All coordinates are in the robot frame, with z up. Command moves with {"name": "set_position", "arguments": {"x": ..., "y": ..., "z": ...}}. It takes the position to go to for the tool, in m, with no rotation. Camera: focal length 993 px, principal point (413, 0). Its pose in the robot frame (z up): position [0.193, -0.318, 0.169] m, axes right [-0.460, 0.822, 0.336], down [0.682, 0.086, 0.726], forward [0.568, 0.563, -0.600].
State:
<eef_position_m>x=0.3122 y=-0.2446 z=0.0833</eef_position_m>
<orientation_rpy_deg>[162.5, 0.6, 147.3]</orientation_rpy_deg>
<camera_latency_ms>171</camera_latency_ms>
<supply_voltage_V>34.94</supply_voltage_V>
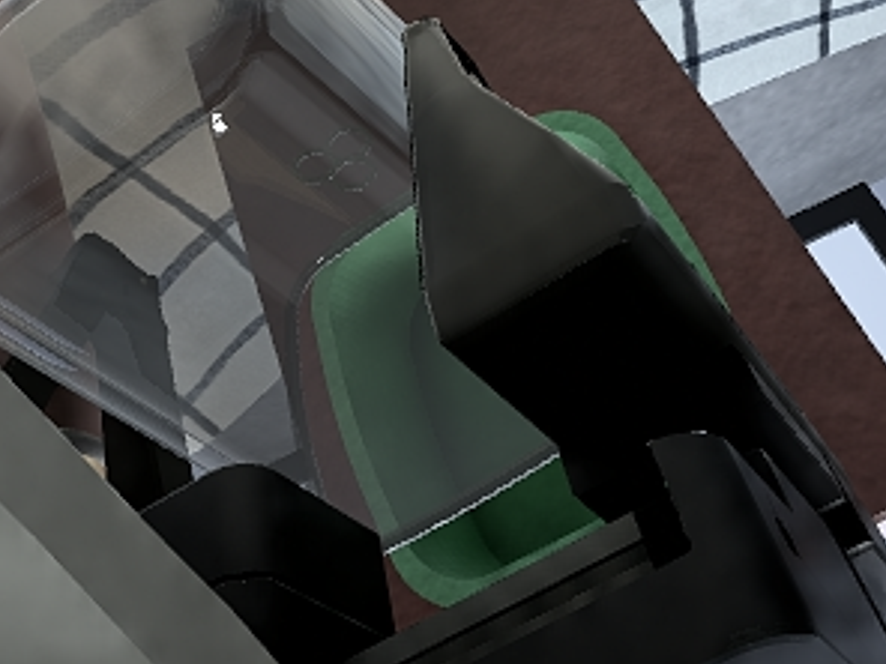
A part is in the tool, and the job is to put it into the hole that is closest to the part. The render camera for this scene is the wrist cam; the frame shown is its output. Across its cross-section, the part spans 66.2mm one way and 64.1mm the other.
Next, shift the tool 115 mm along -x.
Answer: {"name": "set_position", "arguments": {"x": 0.1972, "y": -0.2446, "z": 0.0833}}
